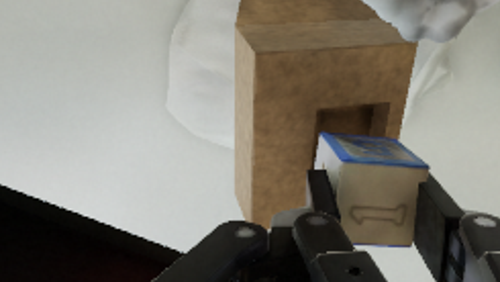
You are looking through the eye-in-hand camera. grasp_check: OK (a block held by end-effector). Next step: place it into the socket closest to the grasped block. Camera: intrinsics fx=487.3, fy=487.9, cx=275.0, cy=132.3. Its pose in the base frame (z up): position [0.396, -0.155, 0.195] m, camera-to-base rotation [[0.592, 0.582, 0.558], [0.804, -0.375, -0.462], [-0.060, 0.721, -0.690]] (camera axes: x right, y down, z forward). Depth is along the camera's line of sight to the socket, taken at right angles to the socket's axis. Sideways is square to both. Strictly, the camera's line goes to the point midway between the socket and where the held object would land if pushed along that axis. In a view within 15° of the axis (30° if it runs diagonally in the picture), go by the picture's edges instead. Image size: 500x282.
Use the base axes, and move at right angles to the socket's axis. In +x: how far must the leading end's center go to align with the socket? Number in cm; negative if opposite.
-0.17

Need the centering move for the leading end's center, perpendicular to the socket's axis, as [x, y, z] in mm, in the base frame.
[-1.7, 6.5, -3.1]

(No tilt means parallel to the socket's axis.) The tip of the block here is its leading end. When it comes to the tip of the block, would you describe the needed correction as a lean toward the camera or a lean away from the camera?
Toward

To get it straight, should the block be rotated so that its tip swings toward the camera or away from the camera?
Toward the camera

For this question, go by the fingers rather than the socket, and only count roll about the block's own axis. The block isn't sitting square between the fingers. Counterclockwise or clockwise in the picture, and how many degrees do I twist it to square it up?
Counterclockwise, 7°

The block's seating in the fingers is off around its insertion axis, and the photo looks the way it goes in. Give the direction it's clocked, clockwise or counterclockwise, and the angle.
clockwise, 7°

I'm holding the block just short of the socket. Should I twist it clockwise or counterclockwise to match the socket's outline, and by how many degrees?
Counterclockwise, 8 degrees.

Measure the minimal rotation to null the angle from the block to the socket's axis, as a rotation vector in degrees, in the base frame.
[2, 14, -7]

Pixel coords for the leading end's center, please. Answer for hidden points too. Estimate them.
(351, 171)

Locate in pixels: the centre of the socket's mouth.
(349, 140)

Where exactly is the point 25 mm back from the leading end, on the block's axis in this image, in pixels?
(373, 199)

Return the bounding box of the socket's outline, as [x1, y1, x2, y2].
[310, 101, 391, 178]

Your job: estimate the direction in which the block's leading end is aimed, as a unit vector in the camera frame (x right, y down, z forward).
[-0.14, -0.29, 0.95]

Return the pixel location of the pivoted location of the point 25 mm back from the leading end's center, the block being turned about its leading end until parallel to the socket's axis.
(382, 212)

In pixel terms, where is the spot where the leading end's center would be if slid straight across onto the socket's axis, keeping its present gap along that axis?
(363, 157)

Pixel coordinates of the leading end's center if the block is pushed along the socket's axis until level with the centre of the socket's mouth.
(338, 154)
